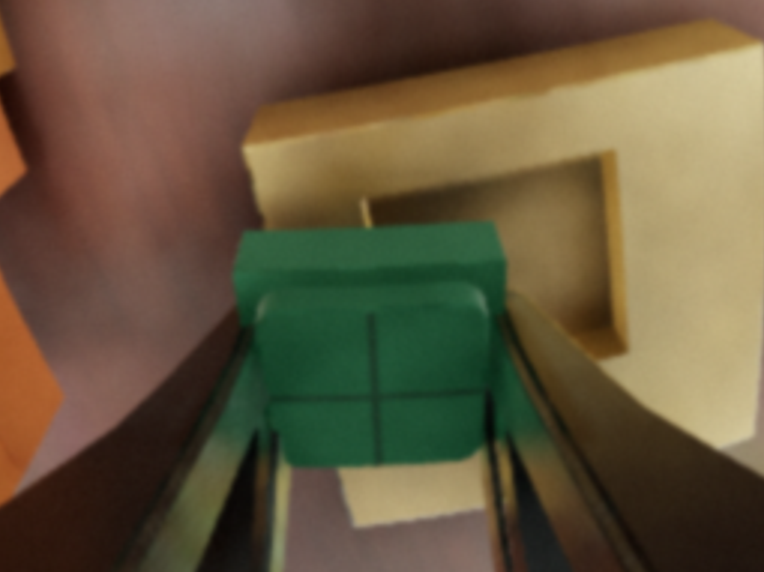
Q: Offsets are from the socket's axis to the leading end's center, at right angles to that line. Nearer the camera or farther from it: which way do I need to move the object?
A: Farther from it.
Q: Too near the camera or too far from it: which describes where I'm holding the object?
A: Too near the camera.
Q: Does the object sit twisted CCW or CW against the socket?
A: It sits twisted 8° CW.
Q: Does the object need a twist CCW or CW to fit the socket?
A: It needs an 8° twist CCW.
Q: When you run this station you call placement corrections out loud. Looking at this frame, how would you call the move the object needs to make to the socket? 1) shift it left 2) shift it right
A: 2
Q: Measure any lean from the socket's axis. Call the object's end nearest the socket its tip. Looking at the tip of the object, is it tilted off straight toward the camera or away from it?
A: Toward
